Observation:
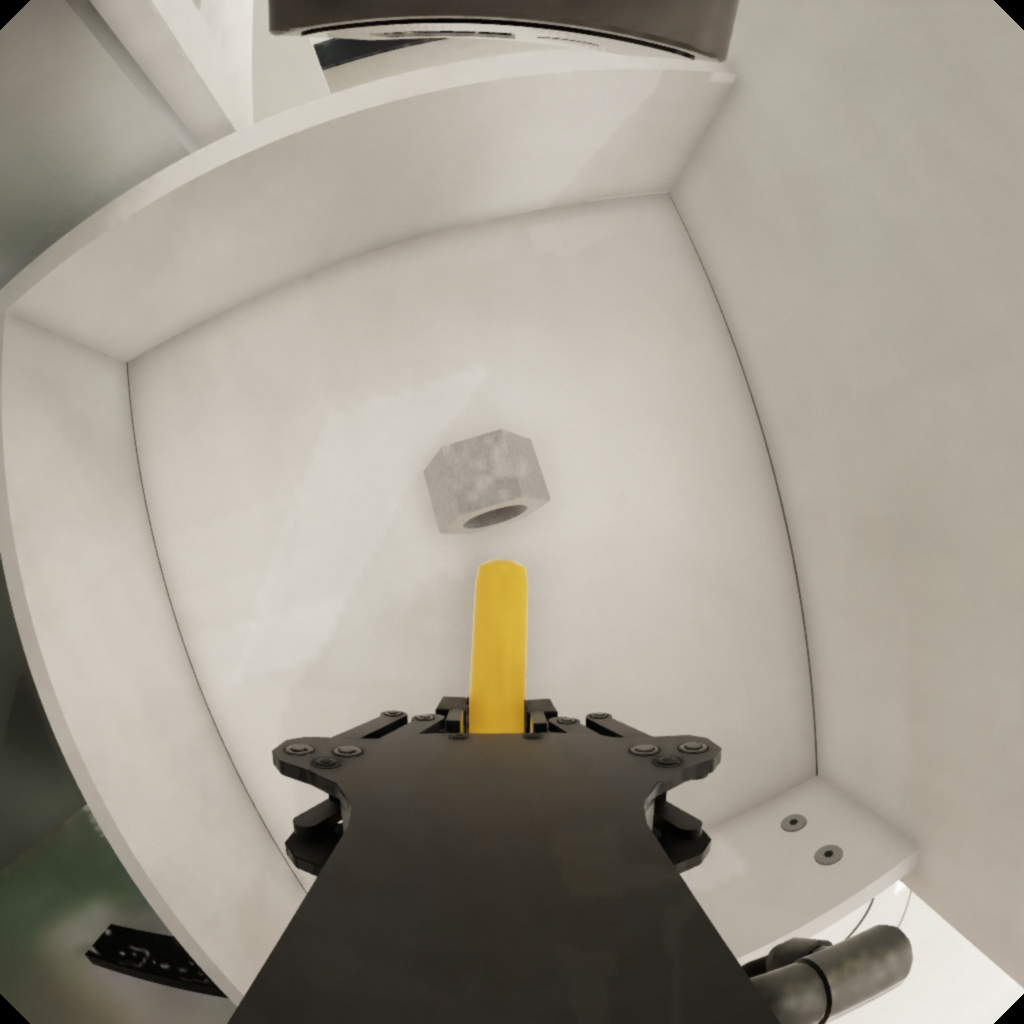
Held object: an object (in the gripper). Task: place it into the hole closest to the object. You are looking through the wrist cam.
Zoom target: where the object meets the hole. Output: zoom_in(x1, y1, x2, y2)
zoom_in(360, 450, 650, 740)
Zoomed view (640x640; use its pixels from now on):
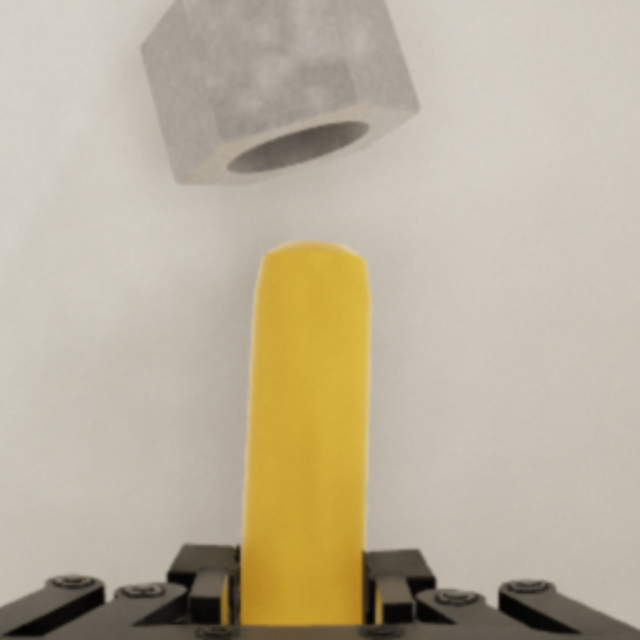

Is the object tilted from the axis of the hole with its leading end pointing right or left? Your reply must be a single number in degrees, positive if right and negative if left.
19

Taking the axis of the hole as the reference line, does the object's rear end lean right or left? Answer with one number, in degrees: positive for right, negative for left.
-19

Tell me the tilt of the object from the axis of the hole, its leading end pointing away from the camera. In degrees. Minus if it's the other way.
2

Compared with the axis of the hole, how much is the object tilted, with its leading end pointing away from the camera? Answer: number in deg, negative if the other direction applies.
2

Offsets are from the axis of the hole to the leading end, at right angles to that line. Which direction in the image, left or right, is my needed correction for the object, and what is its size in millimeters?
Right, 1.9 mm

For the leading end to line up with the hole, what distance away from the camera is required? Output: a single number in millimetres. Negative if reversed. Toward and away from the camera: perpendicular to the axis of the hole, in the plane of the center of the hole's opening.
-5.6

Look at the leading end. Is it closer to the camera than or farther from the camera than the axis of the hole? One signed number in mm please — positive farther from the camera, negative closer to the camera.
5.6
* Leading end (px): (314, 245)
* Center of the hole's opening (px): (298, 148)
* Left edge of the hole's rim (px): (227, 169)
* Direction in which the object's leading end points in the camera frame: [0.03, -0.97, 0.24]

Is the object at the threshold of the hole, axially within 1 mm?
No
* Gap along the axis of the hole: 14.2 mm
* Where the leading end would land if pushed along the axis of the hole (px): (288, 159)
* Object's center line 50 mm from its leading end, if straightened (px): (408, 554)
